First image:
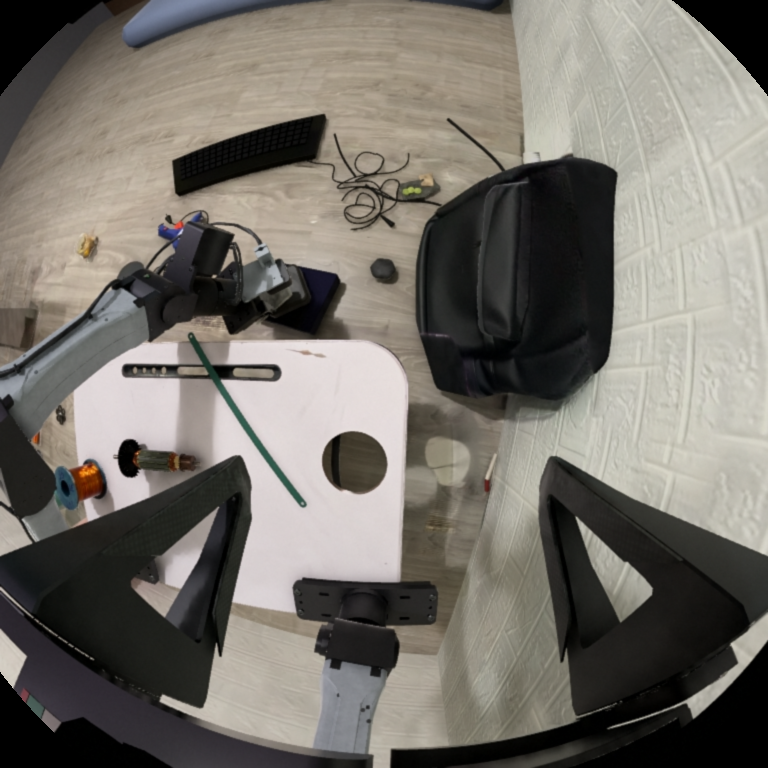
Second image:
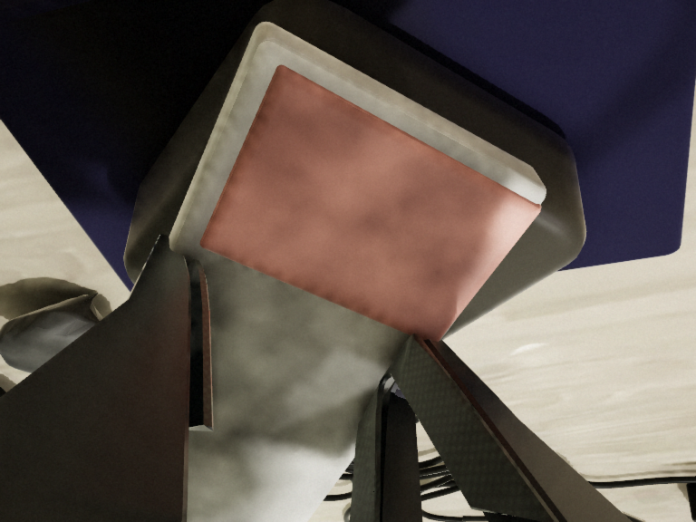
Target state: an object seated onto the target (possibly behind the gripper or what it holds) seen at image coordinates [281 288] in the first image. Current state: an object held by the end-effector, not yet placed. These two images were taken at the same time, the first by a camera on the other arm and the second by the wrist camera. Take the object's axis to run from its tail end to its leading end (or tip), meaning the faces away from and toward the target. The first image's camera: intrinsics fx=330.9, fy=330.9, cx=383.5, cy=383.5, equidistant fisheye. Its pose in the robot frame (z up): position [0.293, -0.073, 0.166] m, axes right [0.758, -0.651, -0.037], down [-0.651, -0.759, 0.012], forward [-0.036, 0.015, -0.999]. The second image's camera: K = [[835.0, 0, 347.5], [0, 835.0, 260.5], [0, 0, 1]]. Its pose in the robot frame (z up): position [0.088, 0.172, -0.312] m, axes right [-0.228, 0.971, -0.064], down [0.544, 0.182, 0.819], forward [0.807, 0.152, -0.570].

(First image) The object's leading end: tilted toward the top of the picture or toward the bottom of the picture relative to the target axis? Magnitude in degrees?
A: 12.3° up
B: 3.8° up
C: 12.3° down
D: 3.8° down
A

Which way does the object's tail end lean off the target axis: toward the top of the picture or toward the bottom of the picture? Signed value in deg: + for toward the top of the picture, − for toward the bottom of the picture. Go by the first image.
-12.3

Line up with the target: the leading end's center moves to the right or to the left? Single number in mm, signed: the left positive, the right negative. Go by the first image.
-10.6

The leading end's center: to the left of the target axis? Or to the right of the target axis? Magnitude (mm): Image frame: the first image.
Left, 10.6 mm

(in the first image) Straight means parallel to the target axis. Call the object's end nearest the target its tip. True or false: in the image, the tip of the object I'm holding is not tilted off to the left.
True

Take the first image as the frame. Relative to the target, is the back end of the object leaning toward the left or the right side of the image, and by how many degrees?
Toward the left side, 20.6 degrees

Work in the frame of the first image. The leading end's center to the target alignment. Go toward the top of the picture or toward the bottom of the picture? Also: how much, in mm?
Up, 27.3 mm

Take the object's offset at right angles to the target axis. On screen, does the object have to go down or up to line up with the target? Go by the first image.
Up
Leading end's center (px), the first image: (269, 298)
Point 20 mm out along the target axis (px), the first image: (278, 285)
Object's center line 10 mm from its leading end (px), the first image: (265, 298)
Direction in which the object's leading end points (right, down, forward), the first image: [0.39, -0.22, 0.90]
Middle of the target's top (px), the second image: (341, 266)
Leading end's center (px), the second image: (286, 327)
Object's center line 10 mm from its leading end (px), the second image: (288, 363)
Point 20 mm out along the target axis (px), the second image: (335, 343)
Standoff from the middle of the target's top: 33.2 mm
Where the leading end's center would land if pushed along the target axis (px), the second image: (303, 184)
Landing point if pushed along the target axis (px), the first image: (275, 302)
